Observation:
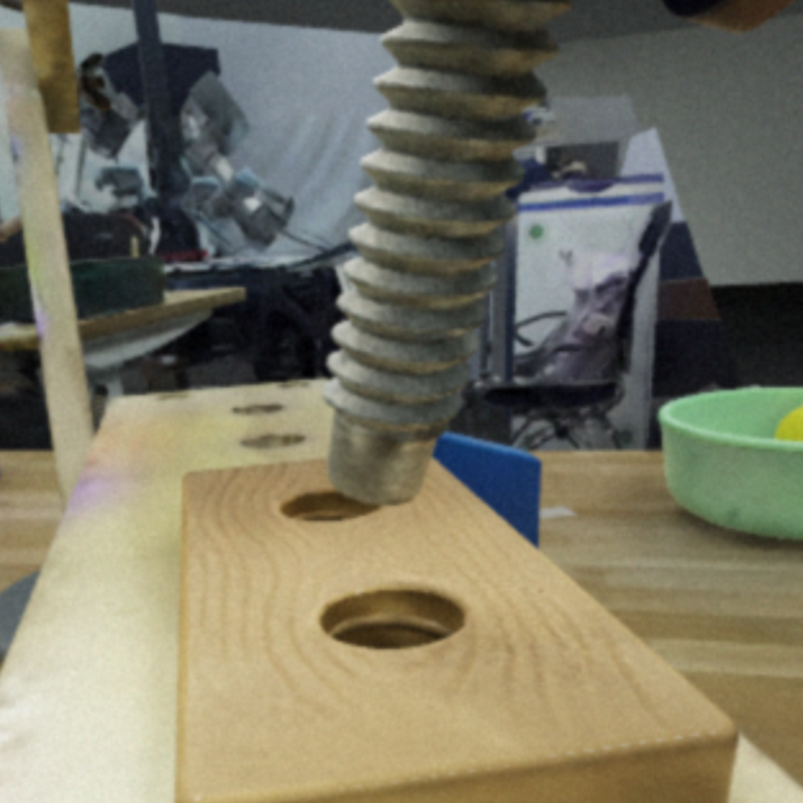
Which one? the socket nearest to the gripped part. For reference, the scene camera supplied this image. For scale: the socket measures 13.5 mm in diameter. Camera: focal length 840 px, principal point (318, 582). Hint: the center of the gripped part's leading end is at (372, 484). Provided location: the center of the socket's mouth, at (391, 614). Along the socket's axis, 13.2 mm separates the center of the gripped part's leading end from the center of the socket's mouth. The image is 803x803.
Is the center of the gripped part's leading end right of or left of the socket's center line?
Left
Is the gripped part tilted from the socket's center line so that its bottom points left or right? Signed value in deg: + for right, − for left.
-13
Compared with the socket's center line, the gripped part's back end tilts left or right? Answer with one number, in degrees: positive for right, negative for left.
13
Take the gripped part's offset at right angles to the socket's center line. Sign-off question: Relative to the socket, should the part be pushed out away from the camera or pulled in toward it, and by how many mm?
Out away from the camera, 1.3 mm
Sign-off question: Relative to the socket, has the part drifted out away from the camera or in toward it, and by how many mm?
In toward the camera, 1.3 mm
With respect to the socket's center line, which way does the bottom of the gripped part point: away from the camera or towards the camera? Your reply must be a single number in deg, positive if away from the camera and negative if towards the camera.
13
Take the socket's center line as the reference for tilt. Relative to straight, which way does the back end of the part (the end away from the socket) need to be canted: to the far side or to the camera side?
Far side
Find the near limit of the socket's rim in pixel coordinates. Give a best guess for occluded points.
(393, 648)
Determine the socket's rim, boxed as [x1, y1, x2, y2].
[319, 586, 463, 647]
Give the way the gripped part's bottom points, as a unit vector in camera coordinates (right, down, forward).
[-0.15, 0.80, 0.58]
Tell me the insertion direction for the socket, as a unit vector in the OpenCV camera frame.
[0.06, 0.92, 0.38]
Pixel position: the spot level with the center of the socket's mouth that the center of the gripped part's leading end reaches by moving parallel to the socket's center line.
(378, 621)
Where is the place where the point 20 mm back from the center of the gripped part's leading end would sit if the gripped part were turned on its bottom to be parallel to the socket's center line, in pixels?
(362, 236)
